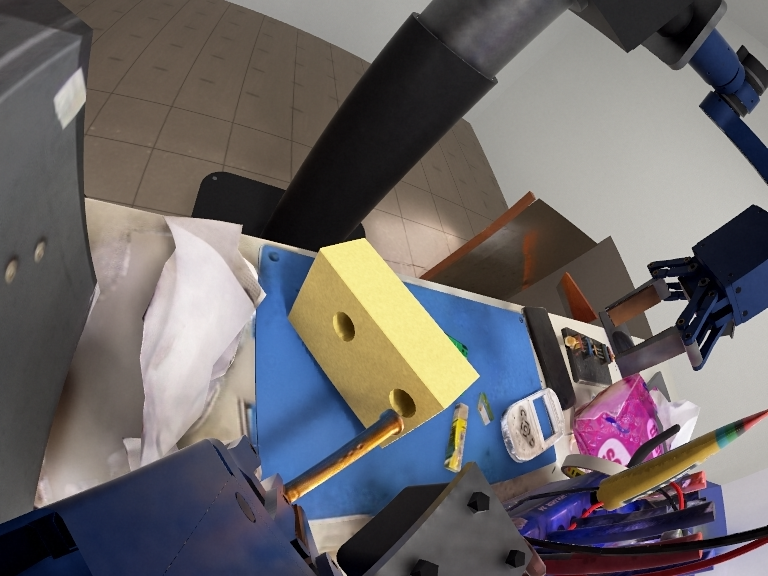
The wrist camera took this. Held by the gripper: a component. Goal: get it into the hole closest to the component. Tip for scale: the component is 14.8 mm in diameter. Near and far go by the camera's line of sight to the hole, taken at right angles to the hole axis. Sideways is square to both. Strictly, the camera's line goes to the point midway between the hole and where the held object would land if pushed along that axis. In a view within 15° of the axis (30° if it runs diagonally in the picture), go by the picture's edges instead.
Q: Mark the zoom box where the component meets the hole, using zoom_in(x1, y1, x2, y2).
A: zoom_in(310, 330, 460, 480)
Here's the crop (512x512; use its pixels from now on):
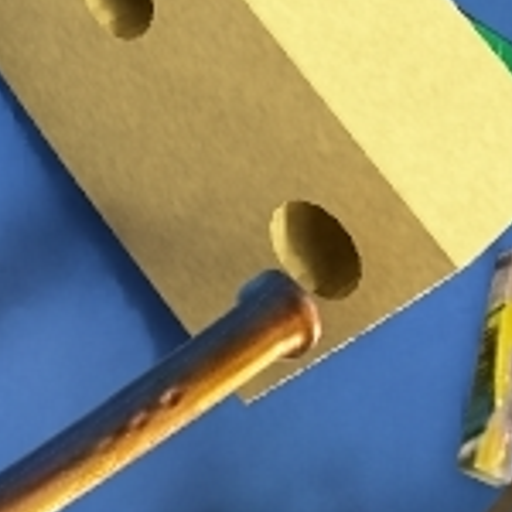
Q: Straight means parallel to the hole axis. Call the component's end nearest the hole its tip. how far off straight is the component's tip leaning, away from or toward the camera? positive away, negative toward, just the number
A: -11°
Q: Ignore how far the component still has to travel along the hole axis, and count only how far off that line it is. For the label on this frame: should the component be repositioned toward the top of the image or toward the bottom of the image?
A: Top
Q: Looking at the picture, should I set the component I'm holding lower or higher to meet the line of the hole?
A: higher
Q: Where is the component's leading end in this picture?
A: (297, 302)
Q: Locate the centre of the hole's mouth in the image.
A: (315, 250)
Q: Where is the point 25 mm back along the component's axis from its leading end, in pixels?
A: (179, 388)
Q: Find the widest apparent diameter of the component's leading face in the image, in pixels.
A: 90
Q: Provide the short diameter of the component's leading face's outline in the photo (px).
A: 40
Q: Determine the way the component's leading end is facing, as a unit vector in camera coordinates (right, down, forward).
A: [0.73, -0.36, 0.58]
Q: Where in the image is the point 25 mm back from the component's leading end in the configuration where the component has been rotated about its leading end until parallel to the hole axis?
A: (191, 383)
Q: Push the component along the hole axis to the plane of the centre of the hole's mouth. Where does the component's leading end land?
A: (326, 279)
